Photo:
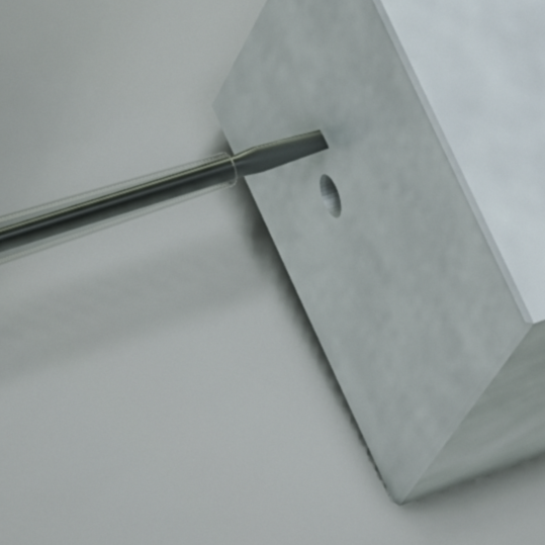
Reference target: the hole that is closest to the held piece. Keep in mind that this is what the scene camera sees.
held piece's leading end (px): [323, 138]
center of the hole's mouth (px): [330, 196]
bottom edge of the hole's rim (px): [337, 218]
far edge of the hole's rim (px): [322, 198]
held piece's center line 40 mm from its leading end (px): [39, 228]
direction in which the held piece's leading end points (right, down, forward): [0.87, -0.28, 0.40]

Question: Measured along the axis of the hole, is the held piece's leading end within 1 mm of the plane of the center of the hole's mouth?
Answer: yes
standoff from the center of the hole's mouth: 1 mm
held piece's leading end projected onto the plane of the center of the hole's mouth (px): [328, 137]

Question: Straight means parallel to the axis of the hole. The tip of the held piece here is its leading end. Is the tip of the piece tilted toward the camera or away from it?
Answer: away

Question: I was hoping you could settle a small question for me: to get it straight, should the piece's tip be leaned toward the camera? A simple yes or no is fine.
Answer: Yes

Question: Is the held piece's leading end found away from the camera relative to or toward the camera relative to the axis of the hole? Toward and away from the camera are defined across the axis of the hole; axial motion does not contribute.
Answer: toward
